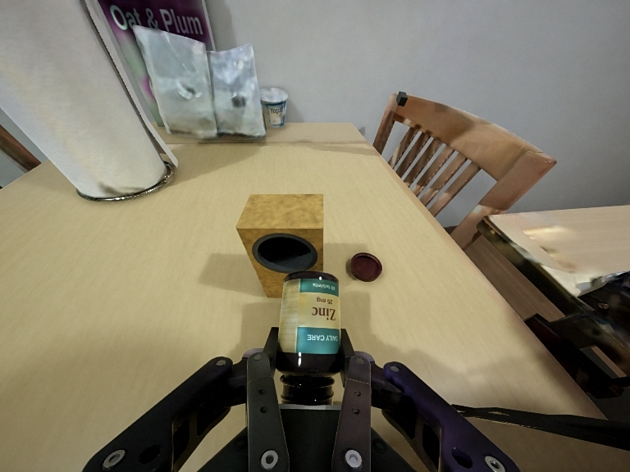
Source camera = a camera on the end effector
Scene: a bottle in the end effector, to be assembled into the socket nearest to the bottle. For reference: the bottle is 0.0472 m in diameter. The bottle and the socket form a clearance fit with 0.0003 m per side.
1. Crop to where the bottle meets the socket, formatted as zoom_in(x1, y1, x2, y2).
zoom_in(150, 202, 420, 472)
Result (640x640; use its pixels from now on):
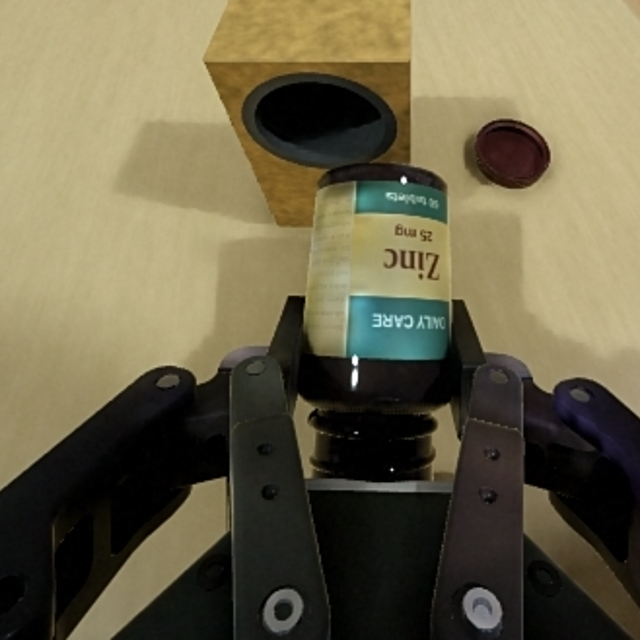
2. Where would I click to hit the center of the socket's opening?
(320, 126)
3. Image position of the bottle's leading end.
(383, 179)
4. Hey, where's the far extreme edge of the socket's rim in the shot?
(319, 162)
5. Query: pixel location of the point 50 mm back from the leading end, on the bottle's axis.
(377, 335)
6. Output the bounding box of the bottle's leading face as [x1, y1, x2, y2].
[320, 160, 445, 195]
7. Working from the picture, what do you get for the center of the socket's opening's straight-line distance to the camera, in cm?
17.6 cm
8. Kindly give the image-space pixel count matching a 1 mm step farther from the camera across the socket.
1.6
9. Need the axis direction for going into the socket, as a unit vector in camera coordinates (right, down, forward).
[0.04, -0.73, 0.69]
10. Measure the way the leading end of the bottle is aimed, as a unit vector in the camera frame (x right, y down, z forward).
[0.03, -0.88, 0.47]
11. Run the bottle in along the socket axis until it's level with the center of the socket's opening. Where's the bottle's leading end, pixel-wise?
(385, 146)
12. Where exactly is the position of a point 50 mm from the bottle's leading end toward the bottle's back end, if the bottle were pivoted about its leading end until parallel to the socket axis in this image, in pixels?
(375, 328)
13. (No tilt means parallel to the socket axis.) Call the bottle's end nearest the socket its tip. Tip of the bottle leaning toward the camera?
Yes
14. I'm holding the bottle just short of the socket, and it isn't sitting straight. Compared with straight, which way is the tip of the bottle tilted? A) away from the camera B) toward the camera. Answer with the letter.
B
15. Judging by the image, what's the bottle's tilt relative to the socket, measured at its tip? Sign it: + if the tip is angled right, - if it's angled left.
-2°
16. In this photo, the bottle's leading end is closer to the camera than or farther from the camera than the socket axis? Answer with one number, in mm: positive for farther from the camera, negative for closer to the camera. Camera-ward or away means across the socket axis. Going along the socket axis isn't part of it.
8.6
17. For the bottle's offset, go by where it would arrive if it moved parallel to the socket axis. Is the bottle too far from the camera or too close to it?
Too far from the camera, by 8.6 mm.
